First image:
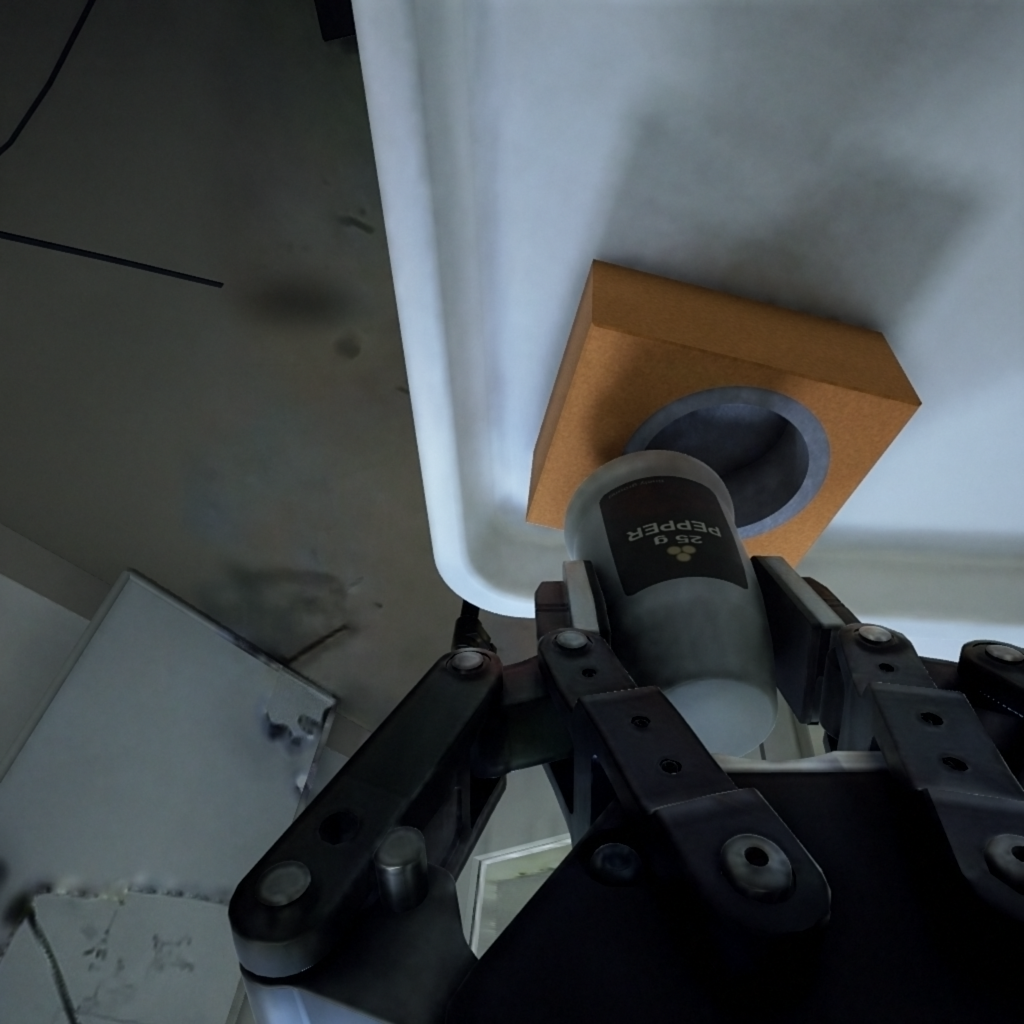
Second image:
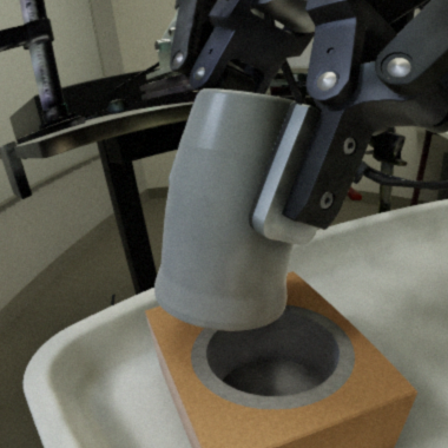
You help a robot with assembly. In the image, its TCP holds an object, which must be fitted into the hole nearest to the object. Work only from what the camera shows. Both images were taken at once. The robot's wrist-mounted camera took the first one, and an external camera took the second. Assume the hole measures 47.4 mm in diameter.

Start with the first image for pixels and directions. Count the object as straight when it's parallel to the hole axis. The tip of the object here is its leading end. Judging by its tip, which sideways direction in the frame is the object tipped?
Left
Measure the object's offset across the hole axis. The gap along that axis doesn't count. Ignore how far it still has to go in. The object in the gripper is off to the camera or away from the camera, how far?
Away from the camera, 1.5 mm.
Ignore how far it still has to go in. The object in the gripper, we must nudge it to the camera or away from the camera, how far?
To the camera, 1.5 mm.
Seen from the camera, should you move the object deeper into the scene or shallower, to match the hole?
Shallower
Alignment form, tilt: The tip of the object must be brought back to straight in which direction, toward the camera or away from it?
The tip must be brought back 9° toward the camera.
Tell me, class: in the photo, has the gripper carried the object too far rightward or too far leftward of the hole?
It has carried it too far leftward.
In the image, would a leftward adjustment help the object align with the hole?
No
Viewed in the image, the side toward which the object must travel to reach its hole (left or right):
Right
